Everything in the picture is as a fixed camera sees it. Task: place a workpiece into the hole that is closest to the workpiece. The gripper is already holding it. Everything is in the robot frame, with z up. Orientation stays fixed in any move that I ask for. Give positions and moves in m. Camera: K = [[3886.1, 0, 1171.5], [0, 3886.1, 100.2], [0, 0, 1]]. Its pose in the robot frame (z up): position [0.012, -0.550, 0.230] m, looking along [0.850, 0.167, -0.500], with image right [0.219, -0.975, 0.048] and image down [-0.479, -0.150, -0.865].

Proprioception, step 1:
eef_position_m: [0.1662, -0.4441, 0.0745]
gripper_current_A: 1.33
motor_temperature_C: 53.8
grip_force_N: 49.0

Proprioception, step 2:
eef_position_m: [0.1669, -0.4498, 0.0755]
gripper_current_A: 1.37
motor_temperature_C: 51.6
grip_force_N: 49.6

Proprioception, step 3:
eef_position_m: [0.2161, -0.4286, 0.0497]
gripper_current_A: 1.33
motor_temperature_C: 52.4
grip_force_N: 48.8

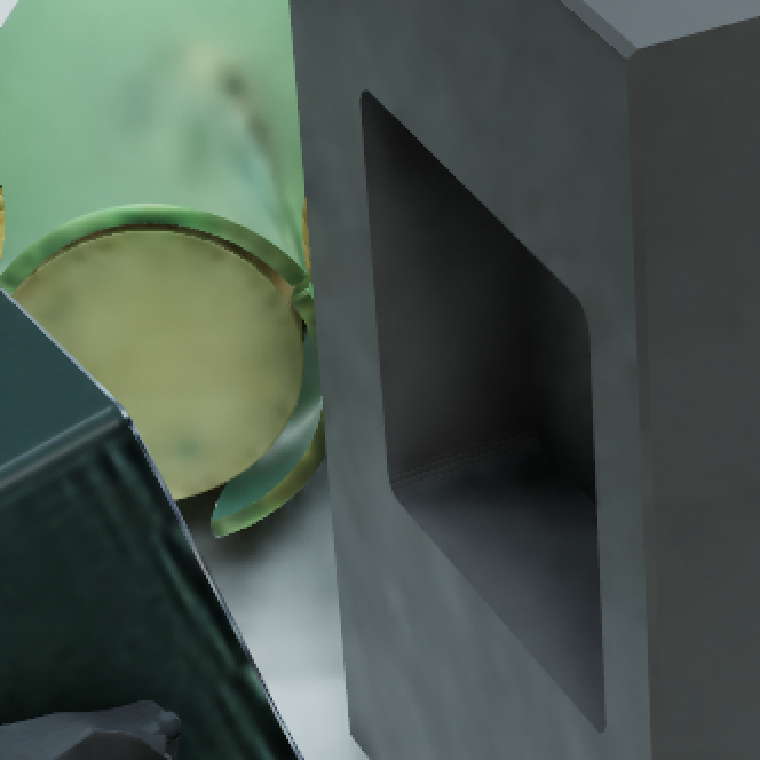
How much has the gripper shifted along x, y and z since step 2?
[0.0492, 0.0212, -0.0258]
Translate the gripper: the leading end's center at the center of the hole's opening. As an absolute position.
[0.2319, -0.4476, 0.0534]
